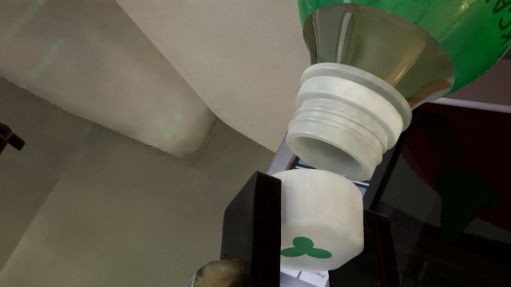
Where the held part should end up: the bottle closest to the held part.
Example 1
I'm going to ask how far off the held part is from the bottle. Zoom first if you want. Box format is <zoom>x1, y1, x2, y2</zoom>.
<zoom>240, 90, 420, 270</zoom>
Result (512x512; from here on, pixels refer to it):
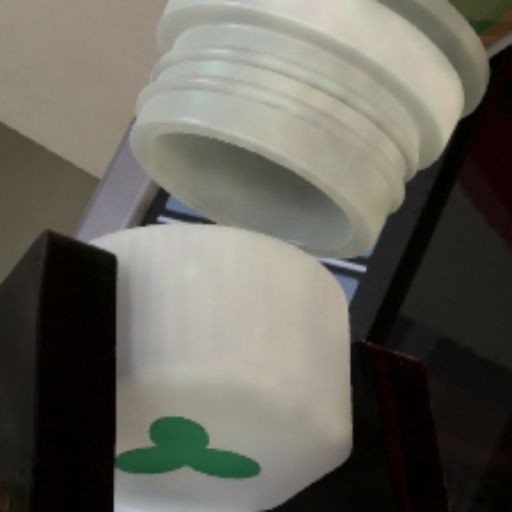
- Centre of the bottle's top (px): (247, 193)
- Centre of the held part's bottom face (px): (191, 304)
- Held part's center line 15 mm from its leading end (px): (187, 442)
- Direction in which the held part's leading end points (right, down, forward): [0.08, -0.80, 0.59]
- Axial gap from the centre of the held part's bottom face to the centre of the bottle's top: 0.010 m
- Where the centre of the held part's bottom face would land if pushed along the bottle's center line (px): (231, 220)
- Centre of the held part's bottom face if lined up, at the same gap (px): (205, 282)

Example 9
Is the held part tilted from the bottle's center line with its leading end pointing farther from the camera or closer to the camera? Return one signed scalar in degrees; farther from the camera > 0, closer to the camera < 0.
18

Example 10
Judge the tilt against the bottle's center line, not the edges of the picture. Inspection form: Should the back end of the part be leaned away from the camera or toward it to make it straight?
The back end should be leaned 18° away from the camera.

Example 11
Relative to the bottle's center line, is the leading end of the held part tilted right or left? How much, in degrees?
Left, 20°

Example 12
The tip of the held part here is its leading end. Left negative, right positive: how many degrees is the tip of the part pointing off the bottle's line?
-20°

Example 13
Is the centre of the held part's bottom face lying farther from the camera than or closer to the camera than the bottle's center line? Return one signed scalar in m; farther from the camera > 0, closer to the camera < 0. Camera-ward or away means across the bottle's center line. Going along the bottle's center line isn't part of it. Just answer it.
0.009

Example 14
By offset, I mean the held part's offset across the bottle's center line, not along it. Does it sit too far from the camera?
Yes.
